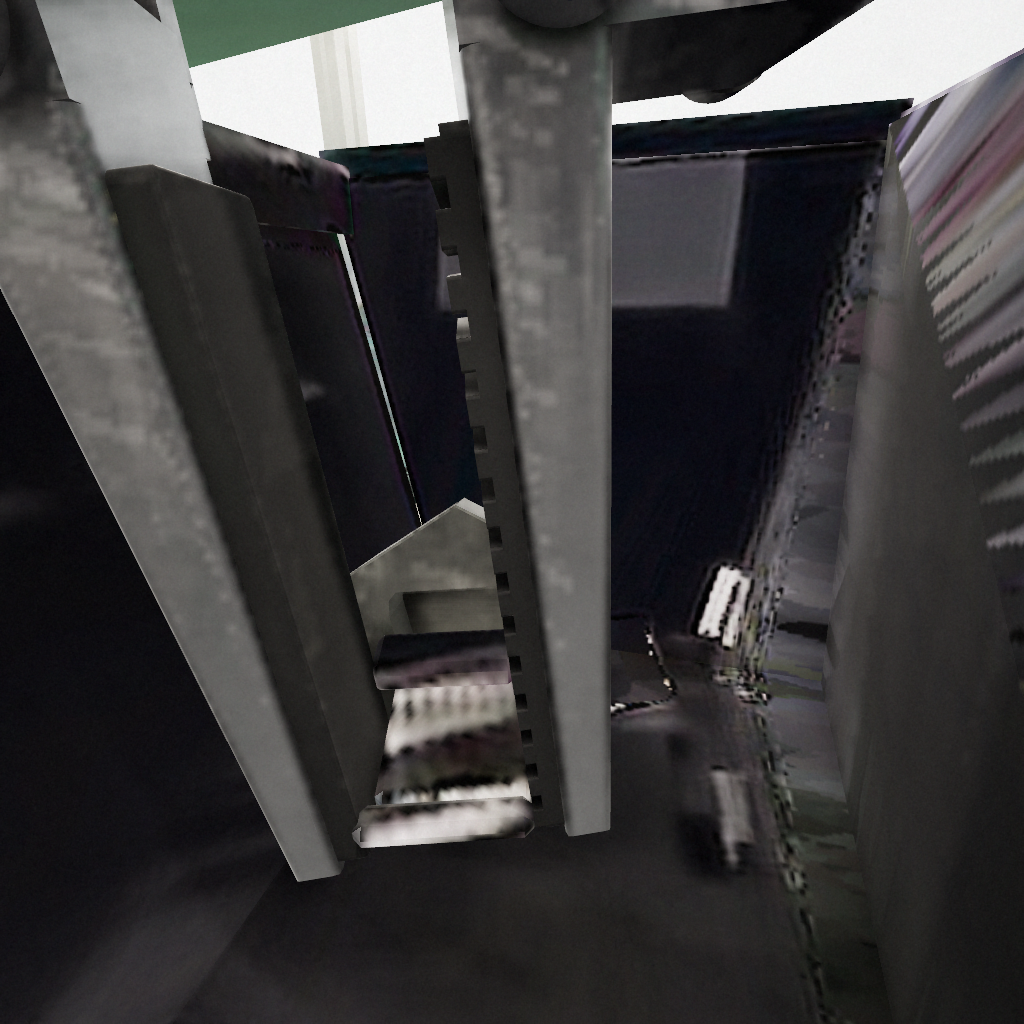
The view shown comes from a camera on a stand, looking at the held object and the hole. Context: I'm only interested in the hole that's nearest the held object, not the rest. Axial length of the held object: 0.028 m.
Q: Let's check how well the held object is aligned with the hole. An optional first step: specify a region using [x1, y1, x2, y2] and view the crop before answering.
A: [270, 560, 650, 940]
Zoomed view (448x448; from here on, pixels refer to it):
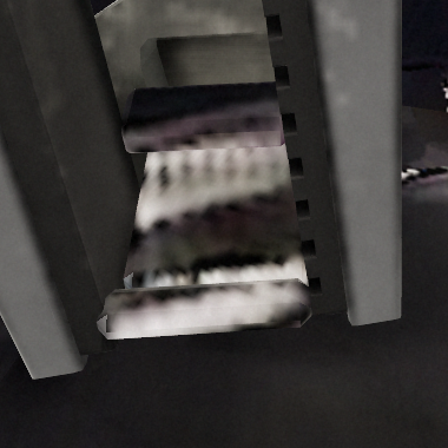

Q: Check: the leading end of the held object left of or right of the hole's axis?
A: Left

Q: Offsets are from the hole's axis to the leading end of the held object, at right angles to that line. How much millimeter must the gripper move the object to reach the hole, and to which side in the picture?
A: 0.6 mm to the right

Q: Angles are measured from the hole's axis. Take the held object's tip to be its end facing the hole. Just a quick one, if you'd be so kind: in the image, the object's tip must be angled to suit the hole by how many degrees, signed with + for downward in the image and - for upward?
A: +24°

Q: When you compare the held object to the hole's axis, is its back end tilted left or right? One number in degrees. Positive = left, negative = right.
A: 0

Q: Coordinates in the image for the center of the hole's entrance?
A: [227, 89]

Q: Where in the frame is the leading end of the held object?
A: [218, 115]

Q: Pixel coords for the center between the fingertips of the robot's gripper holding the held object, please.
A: [214, 235]

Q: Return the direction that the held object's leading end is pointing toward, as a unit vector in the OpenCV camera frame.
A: [-0.03, -0.45, 0.89]

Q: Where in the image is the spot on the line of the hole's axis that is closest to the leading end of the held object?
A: [223, 116]

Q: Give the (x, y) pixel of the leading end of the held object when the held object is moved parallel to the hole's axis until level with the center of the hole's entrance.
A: [222, 89]
